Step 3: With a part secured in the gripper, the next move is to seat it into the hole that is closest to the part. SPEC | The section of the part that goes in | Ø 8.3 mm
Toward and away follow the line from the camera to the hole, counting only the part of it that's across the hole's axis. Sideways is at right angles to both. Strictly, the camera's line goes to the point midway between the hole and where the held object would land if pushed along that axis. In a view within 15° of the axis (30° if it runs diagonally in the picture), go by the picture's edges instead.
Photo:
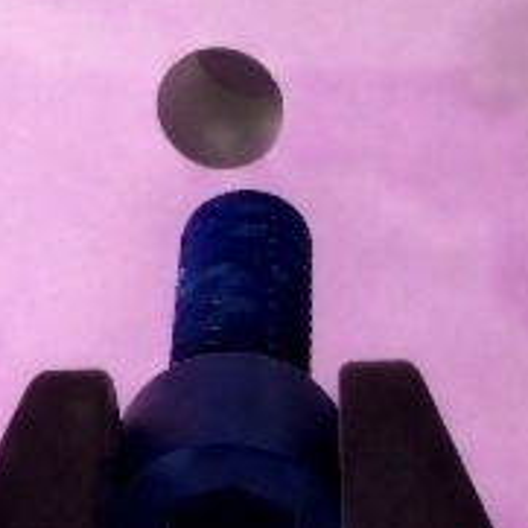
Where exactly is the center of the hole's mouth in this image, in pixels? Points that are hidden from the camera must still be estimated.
(220, 109)

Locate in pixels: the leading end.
(246, 240)

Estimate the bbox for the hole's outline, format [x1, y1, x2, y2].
[157, 49, 283, 168]

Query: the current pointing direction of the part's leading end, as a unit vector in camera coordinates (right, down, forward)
[0.03, -0.58, 0.81]

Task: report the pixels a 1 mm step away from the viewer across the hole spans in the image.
13.0

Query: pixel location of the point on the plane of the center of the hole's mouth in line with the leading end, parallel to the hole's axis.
(284, 139)

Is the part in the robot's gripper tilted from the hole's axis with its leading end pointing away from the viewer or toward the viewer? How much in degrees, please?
5° toward

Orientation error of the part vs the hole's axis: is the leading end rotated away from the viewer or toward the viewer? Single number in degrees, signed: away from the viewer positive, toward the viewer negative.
-5

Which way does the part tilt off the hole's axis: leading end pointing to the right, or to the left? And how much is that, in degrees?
9° left

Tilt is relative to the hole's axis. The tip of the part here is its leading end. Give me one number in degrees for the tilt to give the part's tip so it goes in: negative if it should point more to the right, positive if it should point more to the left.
-9°

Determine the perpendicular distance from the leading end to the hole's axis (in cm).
0.50
